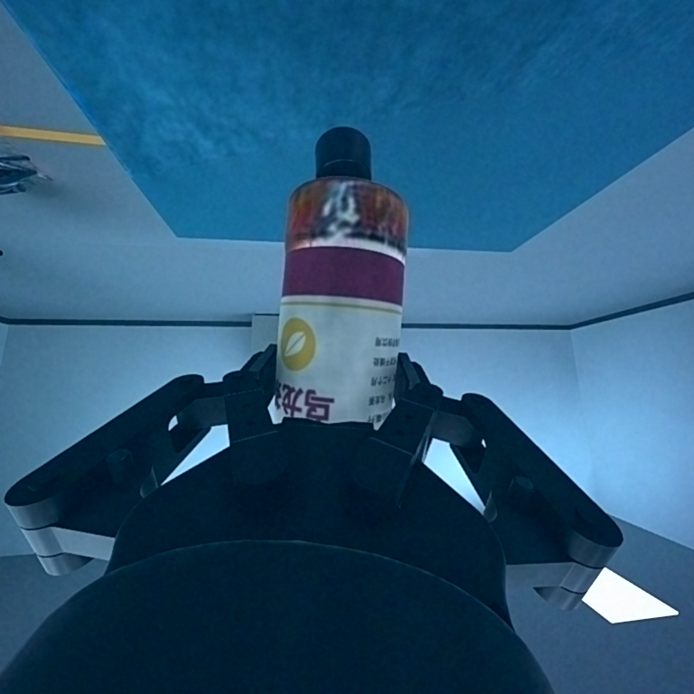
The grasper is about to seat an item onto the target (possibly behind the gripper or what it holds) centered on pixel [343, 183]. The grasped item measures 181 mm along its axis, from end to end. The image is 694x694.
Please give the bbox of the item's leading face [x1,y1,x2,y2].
[292, 172, 403, 227]
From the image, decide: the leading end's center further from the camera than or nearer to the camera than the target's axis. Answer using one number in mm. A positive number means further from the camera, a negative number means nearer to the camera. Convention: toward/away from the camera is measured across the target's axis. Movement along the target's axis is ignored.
-0.2
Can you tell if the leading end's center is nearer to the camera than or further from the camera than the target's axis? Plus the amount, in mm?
0.2 mm nearer
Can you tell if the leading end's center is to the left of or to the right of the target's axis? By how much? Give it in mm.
2.3 mm right
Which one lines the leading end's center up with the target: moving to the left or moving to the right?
left
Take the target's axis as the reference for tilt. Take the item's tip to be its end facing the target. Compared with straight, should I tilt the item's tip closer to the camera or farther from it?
Farther from the camera.
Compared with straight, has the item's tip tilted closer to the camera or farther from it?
Closer to the camera.
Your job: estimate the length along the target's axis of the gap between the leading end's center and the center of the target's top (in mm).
14.0
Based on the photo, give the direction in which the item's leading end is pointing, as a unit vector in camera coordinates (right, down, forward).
[0.08, -0.99, -0.06]
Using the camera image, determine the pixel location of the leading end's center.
x=348, y=205
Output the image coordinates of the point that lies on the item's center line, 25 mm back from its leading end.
x=344, y=253
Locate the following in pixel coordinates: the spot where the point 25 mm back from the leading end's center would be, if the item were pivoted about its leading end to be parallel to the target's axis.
x=349, y=249
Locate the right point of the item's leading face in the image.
x=404, y=210
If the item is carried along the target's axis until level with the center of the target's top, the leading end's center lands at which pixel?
x=348, y=182
